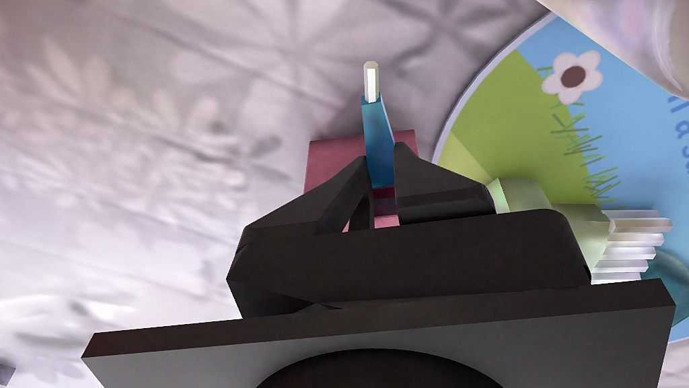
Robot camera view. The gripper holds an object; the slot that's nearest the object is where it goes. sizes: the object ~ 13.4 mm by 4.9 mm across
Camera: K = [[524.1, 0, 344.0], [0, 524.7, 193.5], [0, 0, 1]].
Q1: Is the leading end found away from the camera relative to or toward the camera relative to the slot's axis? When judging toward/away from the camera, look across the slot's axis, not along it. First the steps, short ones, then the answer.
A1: Leading end at [386, 181], slot at [389, 192]
Gap along the axis ≈ 2.3 mm
Pushed straight in, it lands at [387, 186]
Its miss has a component of 6.5 px away from the camera
Scale that way ≈ 1.69 px/mm
Offset = 6.5 / 1.69 = 3.8 mm
=> Away
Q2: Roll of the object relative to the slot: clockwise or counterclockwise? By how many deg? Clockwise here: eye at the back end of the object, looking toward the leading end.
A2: Clockwise, 1 degree
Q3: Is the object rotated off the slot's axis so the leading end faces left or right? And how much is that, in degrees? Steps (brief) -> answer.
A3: Leading end at [386, 181]
50 mm back along its center line: [367, 71]
If it were straight, that would be at [372, 57]
The difference has a component of 6.2 px left
At about 3.25 px/mm, that's 6.2 / 3.25 = 1.9 mm
Its back end leans asin(1.9 / 50) = 2° that way, so its leading end points right
=> Right, 2 degrees
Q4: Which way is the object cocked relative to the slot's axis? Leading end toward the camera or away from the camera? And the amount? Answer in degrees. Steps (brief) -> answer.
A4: If it were straight, the object would be seen about 52° from end-on
It's seen about 42° from end-on
Its back end leans 52 - 42 = 10° toward the camera, so its leading end points away from the camera
=> Away, 10 degrees
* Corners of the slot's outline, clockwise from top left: [369, 189], [407, 185], [409, 195], [369, 199]
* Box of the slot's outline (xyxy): [369, 185, 409, 199]
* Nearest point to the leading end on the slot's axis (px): [388, 187]
